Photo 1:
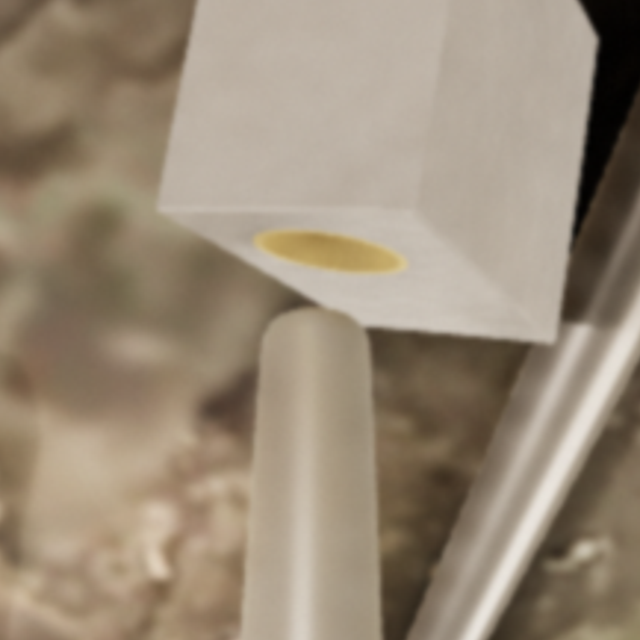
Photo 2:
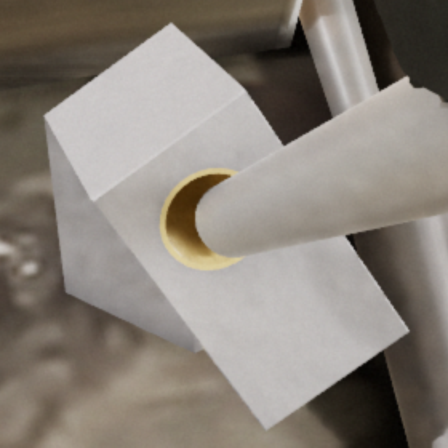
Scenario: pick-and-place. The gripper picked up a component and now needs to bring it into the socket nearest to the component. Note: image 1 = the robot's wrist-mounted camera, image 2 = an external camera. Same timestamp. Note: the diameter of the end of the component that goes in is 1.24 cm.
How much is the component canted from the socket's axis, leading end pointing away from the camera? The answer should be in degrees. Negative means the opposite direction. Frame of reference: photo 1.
27.3
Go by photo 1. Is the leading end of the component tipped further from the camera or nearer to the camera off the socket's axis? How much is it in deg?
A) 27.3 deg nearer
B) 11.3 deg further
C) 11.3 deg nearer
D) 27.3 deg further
D
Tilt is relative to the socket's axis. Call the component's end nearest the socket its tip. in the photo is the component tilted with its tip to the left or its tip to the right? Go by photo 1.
left
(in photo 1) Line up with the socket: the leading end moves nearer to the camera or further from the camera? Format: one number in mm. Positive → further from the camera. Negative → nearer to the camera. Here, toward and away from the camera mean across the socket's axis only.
3.5
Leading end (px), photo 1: (315, 335)
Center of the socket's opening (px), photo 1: (330, 252)
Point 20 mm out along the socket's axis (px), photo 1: (298, 441)
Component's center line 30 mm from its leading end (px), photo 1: (312, 609)
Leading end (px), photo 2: (229, 221)
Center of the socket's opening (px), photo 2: (213, 219)
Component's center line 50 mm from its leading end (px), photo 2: (387, 160)
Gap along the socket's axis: 9.5 mm
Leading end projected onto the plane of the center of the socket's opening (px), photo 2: (210, 197)
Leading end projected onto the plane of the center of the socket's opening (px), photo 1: (331, 244)
